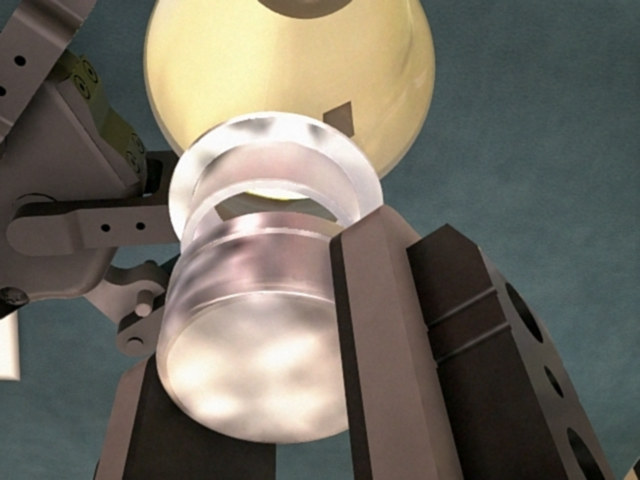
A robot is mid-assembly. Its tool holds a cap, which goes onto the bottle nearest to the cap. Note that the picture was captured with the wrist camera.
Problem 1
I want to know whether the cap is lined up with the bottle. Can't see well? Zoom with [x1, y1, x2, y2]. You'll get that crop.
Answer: [50, 110, 420, 480]
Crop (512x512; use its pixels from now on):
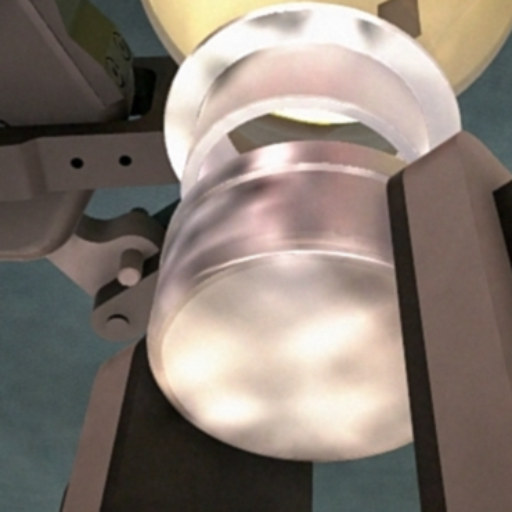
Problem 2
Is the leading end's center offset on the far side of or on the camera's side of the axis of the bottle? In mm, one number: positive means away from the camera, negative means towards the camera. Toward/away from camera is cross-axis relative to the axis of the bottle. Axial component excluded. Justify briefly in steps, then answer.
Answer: Leading end at (320, 263), bottle at (307, 205)
Gap along the axis ≈ 7.6 mm
Pushed straight on, it lands at (323, 211)
Its miss has a component of 5.1 px away from the camera
Scale that way ≈ 7.96 px/mm
Offset = 5.1 / 7.96 = 0.6 mm
Answer: 0.6
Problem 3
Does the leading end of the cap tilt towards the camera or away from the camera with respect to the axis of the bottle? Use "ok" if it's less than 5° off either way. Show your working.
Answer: Leading end at (320, 263)
10 mm back along its center line: (315, 346)
If it were straight, that would be at (315, 344)
The difference has a component of 2.1 px away from the camera
At about 8.37 px/mm, that's 2.1 / 8.37 = 0.3 mm
Its tail end leans asin(0.3 / 10) = 2° that way, so its leading end points towards the camera
Answer: ok
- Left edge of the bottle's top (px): (178, 196)
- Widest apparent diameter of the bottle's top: 255 px
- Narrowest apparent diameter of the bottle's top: 200 px
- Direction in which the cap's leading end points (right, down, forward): [-0.01, -0.61, 0.79]
